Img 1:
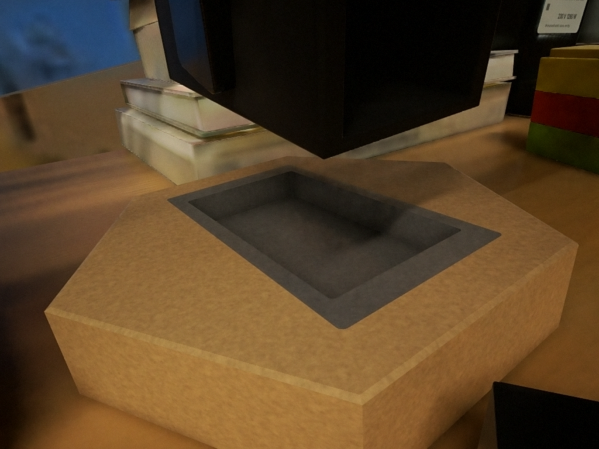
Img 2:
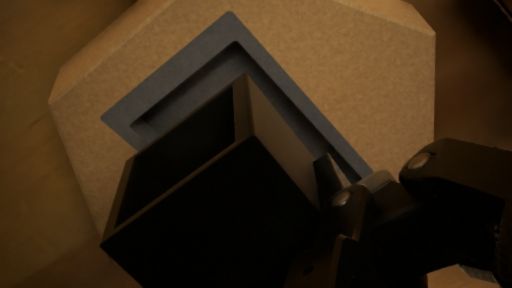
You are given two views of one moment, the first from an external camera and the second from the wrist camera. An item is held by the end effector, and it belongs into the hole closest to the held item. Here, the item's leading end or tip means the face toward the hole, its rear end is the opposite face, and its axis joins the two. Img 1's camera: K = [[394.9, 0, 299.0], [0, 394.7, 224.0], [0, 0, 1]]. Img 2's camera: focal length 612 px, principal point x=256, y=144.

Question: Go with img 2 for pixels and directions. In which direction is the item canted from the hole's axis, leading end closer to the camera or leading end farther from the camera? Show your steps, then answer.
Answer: If it were straight, the item would be seen about 41° from end-on
It's seen about 32° from end-on
Its rear end leans 41 - 32 = 9° closer to the camera, so its leading end points farther from the camera
So: farther
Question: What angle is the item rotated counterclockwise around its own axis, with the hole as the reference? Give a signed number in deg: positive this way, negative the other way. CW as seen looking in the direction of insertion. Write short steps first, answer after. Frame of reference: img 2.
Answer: Across its leading end, its midline runs from x=209, y=251 to x=326, y=173
Matched to the hole, that would run from x=212, y=253 to x=324, y=170
So it's rolled about 3° clockwise
So: -3
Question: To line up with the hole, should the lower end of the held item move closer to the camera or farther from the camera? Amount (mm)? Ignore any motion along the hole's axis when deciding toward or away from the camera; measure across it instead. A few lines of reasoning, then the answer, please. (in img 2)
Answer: Img 2: leading end at x=267, y=213, hole at x=258, y=160
Img 1: leading end at x=298, y=90, hole at x=304, y=213
Let g be the gap along the axis, d the offset away from img 2's camera, and s the offset to the right in img 2
s ≈ -0.3 mm
In img 2 it looks 16.6 mm out along the axis: 0.58 g + 0.81 d = 16.6
In img 1 it looks 33.4 mm out along the axis: 0.92 g + 0.4 d - 0.03 s = 33.4
Solving: g = 39.8 mm, d = -8.0 mm
So: 8.0 mm farther
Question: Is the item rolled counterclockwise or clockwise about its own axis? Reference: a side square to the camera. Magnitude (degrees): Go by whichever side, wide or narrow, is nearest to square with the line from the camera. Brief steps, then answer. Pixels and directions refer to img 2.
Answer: Across its leading end, its midline runs from x=209, y=251 to x=326, y=173
Square to the camera, that would run from x=195, y=224 to x=338, y=201
So it's rolled about 28° counterclockwise
So: 28° counterclockwise
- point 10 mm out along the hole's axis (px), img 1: x=302, y=185
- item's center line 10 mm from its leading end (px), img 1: x=295, y=50
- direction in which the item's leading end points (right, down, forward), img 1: [0.05, 0.83, 0.55]
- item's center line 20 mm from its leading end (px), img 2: x=273, y=250
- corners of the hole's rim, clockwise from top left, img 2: x=127, y=125, x=235, y=39, x=373, y=191, x=275, y=254
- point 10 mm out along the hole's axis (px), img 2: x=261, y=176
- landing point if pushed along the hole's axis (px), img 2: x=254, y=142
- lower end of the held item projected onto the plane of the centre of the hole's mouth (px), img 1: x=308, y=223
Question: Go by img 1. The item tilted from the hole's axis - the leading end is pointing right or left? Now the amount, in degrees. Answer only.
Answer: 1° left
